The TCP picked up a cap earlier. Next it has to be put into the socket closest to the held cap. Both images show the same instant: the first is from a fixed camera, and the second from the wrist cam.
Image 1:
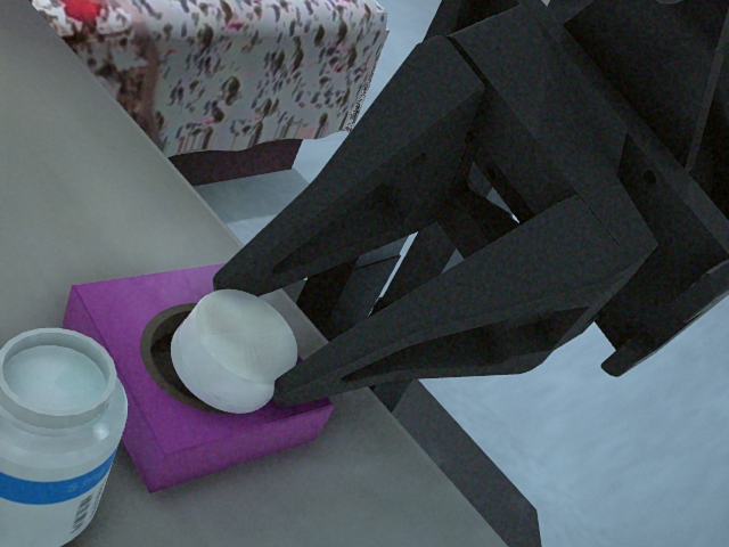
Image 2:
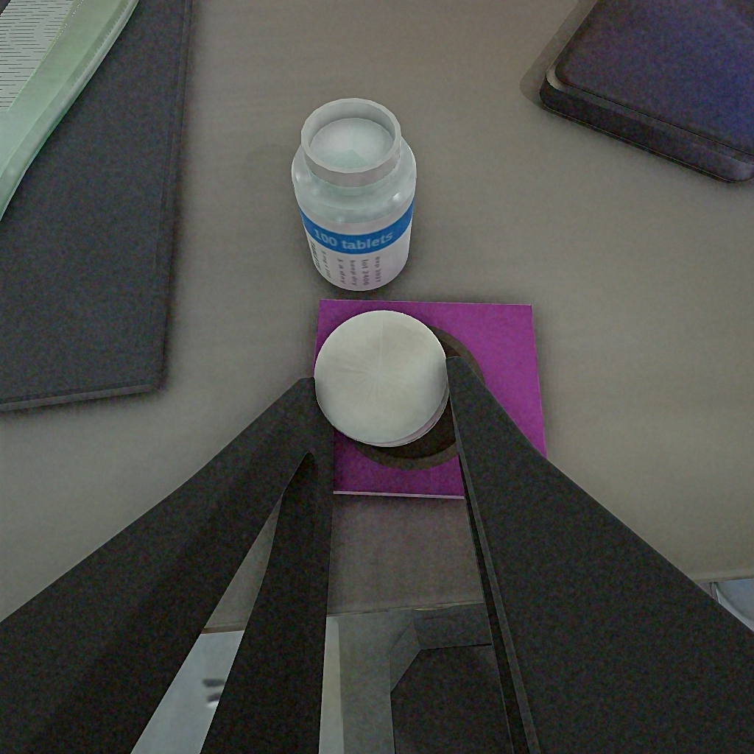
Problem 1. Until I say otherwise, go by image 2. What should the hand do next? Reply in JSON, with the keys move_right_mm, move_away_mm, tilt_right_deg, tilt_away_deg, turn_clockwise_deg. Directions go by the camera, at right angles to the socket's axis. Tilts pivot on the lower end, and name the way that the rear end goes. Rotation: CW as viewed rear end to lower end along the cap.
{"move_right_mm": 5.1, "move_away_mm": -0.1, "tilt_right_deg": 8, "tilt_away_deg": 9, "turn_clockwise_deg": 0}
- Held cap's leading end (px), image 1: (224, 363)
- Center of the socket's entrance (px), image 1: (213, 355)
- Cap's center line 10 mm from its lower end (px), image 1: (244, 338)
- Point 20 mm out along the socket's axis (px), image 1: (237, 297)
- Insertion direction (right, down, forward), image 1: [-0.37, 0.72, 0.59]
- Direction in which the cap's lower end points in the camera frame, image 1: [-0.55, 0.62, 0.56]
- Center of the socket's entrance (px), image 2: (408, 391)
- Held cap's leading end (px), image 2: (387, 384)
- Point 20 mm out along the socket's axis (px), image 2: (415, 359)
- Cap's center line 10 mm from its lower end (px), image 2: (380, 376)
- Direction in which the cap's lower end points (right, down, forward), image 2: [0.17, 0.19, 0.97]
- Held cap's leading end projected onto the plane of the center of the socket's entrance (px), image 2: (387, 388)
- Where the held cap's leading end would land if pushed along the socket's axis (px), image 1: (221, 371)

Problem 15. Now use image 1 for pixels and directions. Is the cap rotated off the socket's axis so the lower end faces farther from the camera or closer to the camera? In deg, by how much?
Farther, 0.3°
